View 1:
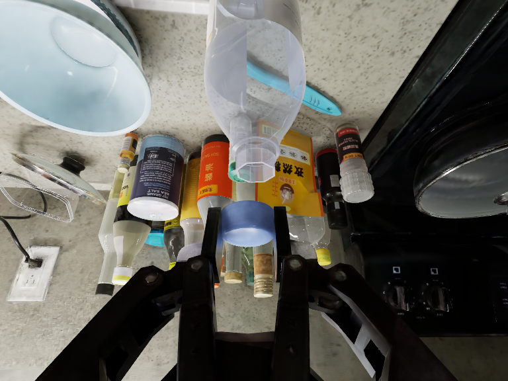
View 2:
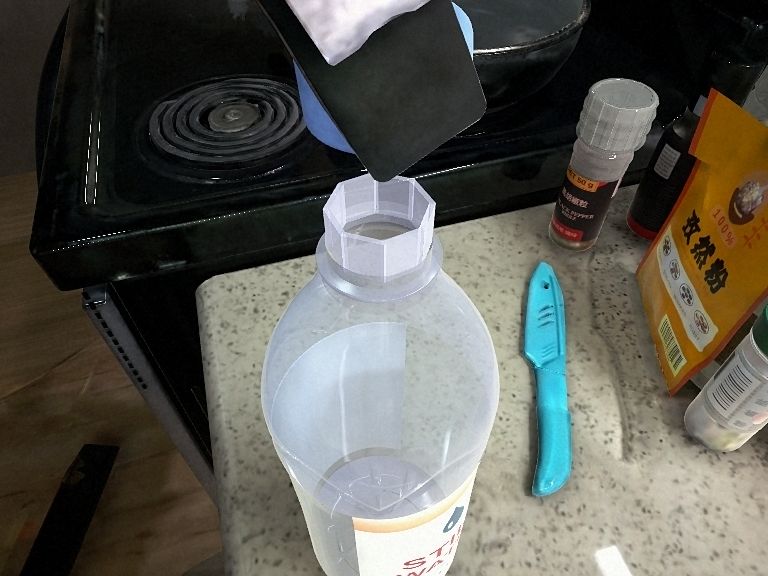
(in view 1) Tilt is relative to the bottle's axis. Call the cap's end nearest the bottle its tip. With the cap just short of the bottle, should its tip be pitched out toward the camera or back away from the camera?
Out toward the camera

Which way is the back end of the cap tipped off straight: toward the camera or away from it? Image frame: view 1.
The back end is tipped toward the camera.

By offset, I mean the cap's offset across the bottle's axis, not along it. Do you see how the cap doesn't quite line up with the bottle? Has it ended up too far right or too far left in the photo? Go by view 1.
It's ended up too far left.

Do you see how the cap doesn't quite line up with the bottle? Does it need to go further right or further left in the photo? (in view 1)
It needs to go further right.

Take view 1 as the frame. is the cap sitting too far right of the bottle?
no
